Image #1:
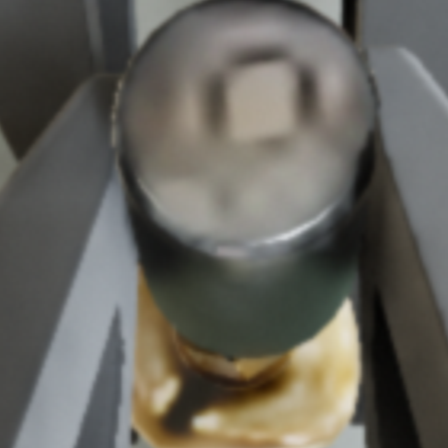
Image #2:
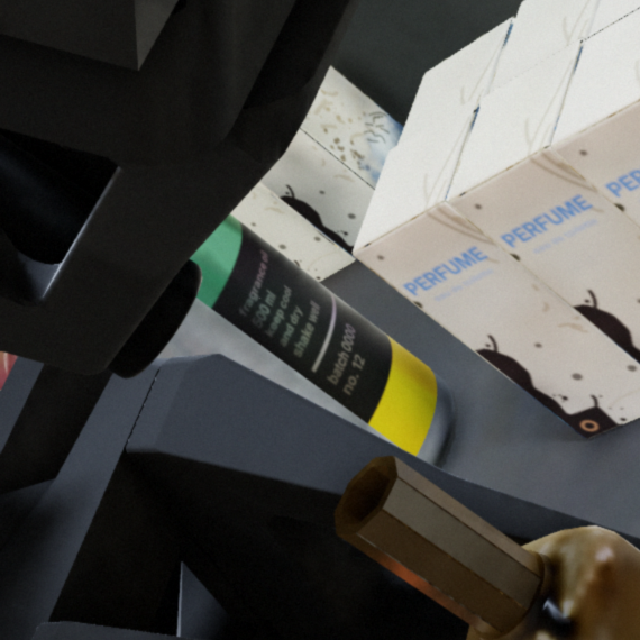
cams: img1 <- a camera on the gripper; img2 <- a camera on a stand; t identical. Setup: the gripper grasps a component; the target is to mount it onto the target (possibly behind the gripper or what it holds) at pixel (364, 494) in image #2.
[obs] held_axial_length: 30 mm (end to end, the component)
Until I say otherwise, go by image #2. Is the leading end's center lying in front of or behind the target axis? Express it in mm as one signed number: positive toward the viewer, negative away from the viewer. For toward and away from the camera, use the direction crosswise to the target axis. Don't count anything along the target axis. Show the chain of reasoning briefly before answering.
Leading end at [165, 324], target at [364, 494]
Gap along the axis ≈ 33.3 mm
Pushed straight on, it lands at [374, 474]
Its miss has a component of 4.2 px away from the viewer
Scale that way ≈ 3.49 px/mm
Offset = 4.2 / 3.49 = 1.2 mm
So: -1.2
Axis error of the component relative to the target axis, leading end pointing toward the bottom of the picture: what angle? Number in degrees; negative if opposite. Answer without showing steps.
-3
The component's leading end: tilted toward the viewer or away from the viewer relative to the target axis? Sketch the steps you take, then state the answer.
Leading end at [165, 324]
20 mm back along its center line: [17, 229]
If it were straight, that would be at [26, 223]
The difference has a component of 4.1 px away from the viewer
At about 2.01 px/mm, that's 4.1 / 2.01 = 2.0 mm
Its tail end leans asin(2.0 / 20) = 6° that way, so its leading end points toward the viewer
So: Toward
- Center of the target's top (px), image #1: [225, 290]
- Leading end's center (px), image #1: [250, 245]
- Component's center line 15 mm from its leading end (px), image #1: [249, 186]
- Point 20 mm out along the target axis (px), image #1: [217, 261]
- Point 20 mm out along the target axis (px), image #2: [241, 407]
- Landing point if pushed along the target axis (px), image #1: [258, 295]
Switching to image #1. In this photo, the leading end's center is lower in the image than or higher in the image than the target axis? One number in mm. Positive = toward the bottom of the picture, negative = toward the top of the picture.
0.5
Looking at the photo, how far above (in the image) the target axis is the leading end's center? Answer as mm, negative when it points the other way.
-0.5
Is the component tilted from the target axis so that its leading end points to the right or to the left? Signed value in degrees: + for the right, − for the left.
-1
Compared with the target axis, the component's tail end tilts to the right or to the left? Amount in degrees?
1° right
